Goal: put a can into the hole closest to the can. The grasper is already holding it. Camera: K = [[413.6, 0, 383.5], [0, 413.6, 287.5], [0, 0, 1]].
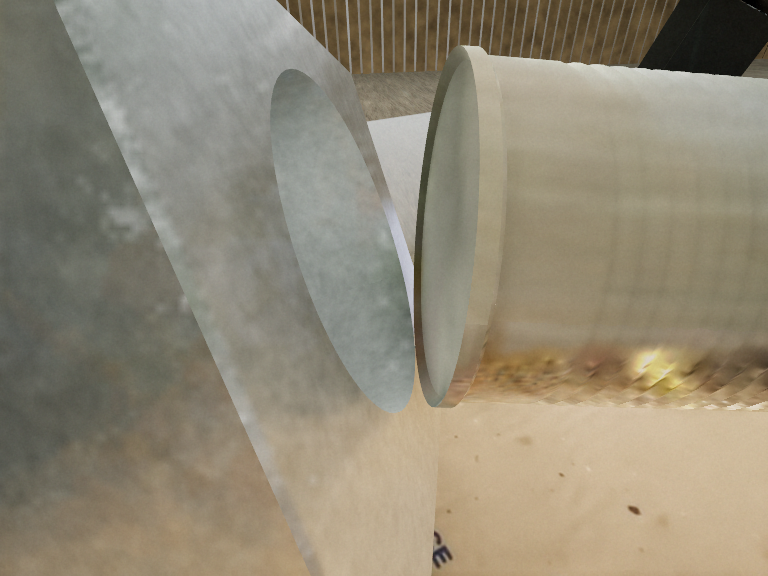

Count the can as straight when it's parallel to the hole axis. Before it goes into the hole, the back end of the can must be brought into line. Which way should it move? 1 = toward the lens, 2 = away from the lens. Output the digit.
1
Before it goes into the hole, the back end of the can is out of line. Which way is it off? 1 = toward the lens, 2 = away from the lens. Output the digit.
2
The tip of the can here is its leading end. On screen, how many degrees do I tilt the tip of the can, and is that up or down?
21°, down
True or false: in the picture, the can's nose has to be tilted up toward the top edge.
False
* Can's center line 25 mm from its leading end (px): [542, 240]
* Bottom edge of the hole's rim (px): [412, 396]
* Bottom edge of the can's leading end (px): [422, 397]
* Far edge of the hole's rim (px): [392, 235]
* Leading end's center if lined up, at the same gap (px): [429, 220]
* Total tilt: 25°
